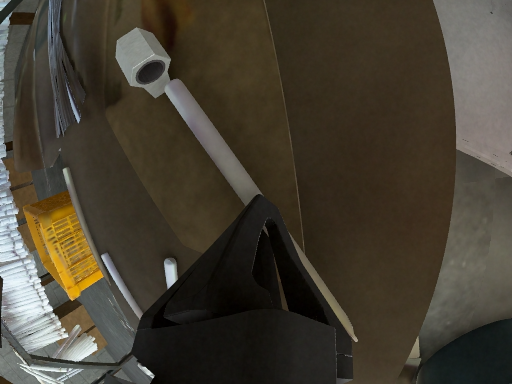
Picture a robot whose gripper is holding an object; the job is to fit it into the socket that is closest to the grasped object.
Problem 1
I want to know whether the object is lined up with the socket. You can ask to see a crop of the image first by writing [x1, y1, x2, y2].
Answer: [80, 40, 210, 170]
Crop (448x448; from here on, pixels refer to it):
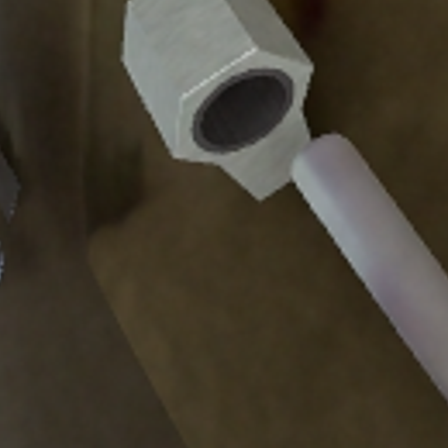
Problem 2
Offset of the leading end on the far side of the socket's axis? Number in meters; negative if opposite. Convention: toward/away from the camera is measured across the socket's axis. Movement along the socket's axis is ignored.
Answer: +0.0037
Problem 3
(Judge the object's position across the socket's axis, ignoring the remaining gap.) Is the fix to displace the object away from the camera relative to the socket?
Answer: No
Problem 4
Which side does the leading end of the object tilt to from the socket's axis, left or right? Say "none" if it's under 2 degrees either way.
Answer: none
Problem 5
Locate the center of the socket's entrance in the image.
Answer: [243, 111]
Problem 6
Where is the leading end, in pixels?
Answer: [316, 153]
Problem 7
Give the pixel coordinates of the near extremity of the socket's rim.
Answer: [226, 87]
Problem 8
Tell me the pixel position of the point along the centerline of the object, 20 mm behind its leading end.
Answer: [373, 233]
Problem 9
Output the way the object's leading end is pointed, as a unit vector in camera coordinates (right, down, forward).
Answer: [-0.58, -0.81, 0.01]
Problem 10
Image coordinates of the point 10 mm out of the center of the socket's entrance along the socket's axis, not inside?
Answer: [266, 148]
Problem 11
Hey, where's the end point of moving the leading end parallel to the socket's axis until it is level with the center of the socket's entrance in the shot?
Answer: [281, 101]
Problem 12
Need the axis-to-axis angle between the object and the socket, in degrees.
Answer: 1
